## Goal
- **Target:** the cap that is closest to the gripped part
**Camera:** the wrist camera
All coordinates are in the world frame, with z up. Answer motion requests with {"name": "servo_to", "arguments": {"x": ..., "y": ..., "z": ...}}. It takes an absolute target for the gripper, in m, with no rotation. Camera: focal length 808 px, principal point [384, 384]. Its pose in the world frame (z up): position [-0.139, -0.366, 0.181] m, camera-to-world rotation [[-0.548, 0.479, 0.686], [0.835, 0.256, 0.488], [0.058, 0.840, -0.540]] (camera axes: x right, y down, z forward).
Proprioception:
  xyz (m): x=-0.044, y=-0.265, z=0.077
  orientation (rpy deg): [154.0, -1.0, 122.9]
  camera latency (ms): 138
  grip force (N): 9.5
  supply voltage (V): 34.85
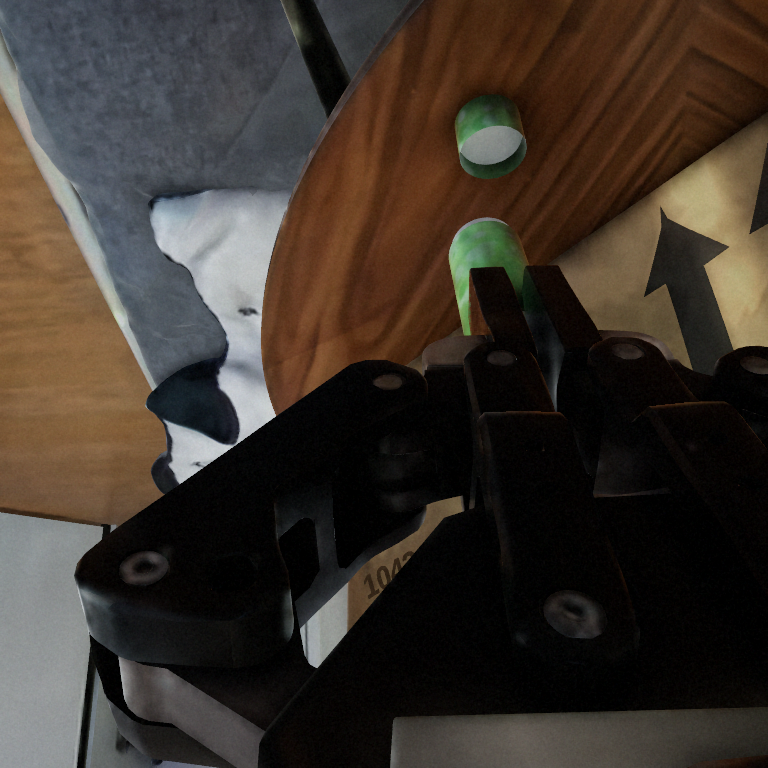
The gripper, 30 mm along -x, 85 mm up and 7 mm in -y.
{"name": "servo_to", "arguments": {"x": -0.074, "y": -0.272, "z": 0.162}}

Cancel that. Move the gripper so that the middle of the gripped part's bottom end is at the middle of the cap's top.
{"name": "servo_to", "arguments": {"x": -0.049, "y": -0.260, "z": 0.041}}

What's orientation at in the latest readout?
[154.0, -1.0, 122.9]
